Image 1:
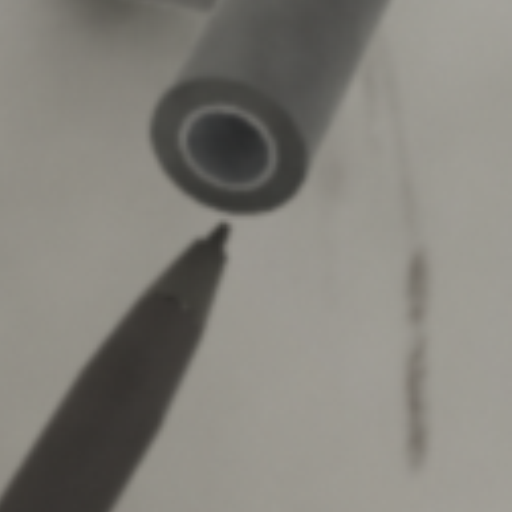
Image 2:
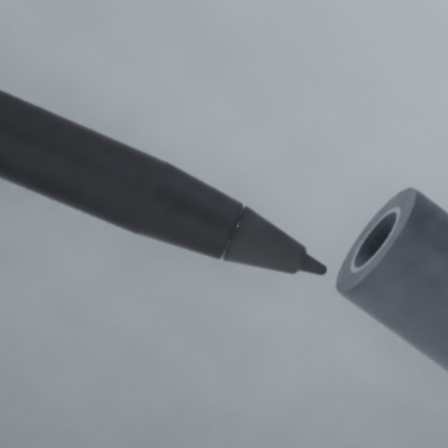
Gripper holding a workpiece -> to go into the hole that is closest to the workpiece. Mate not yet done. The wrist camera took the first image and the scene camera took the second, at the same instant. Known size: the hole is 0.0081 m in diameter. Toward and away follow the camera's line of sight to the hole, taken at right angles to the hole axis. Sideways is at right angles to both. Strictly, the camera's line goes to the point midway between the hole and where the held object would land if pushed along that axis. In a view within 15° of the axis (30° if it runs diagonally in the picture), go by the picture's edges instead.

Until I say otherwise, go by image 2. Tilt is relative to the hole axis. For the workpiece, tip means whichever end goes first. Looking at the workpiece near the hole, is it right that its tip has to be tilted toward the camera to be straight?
No
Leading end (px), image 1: [227, 223]
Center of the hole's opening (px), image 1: [227, 148]
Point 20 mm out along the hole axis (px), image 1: [155, 284]
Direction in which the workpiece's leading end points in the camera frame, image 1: [0.46, -0.80, 0.40]
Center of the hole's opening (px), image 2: [375, 239]
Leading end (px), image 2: [326, 272]
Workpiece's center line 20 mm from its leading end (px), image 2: [168, 205]
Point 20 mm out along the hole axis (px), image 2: [240, 139]
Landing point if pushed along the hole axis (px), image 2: [345, 285]
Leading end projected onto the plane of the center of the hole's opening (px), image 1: [236, 205]
